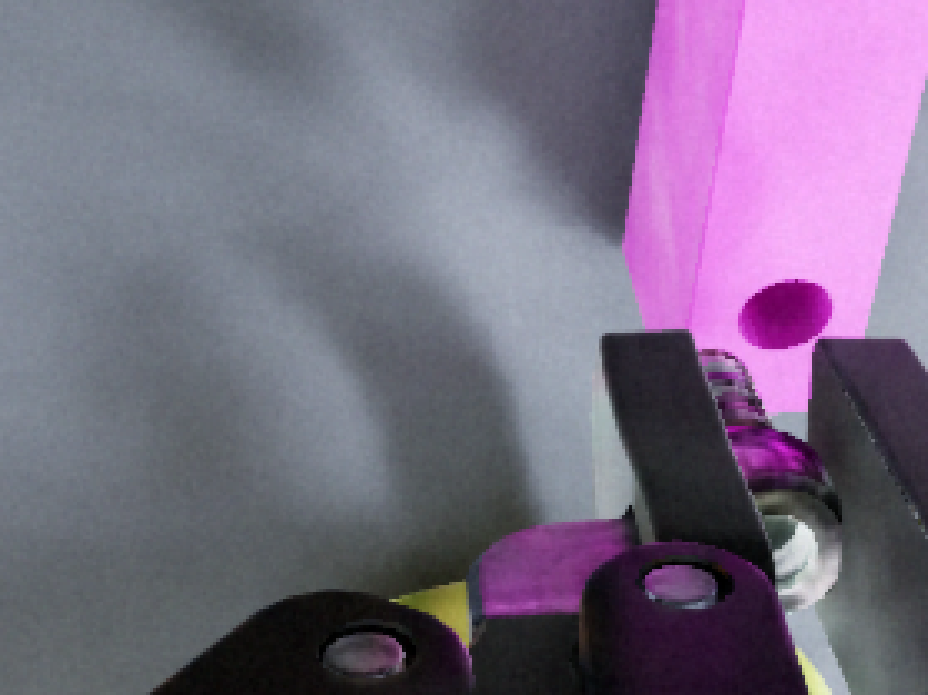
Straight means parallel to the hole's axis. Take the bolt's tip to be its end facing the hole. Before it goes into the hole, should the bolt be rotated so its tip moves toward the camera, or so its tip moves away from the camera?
It should be rotated so its tip moves toward the camera.
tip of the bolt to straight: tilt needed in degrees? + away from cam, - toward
-17°
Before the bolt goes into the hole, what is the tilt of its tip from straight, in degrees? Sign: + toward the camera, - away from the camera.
-17°
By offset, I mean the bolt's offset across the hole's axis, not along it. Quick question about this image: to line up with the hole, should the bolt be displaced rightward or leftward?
It should be displaced rightward.
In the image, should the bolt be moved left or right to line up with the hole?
Right
